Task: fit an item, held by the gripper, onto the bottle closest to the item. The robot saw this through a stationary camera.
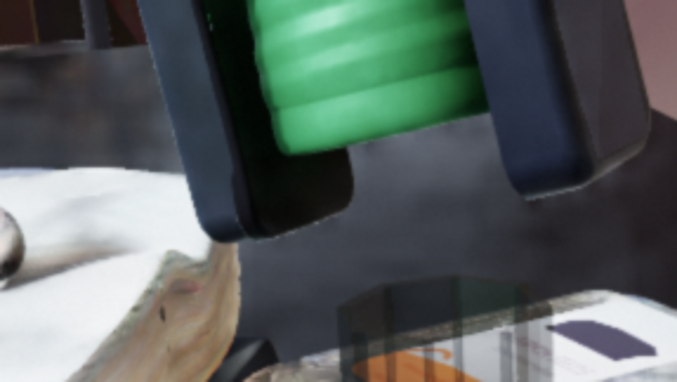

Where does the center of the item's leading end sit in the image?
[411, 128]
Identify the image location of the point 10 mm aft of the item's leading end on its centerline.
[389, 21]
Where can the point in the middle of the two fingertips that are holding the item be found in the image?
[421, 201]
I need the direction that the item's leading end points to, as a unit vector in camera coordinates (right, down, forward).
[0.22, 0.95, 0.21]
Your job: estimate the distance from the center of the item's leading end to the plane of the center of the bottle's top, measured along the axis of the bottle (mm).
17.3 mm
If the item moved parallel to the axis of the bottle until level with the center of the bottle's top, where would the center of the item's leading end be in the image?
[420, 302]
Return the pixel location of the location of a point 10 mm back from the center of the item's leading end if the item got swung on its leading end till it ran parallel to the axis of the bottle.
[405, 20]
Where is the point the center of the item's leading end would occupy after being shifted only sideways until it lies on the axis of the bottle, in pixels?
[433, 130]
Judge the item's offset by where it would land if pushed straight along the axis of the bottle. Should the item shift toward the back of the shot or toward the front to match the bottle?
Toward the front
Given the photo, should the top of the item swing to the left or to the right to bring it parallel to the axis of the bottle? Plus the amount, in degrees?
right, 9°
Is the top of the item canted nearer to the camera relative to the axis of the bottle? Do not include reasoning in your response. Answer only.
no
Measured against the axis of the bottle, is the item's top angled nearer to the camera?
no
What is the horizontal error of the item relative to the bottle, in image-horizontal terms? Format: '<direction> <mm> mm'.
left 2.1 mm
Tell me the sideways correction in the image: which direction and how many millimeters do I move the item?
Right, 2.1 mm
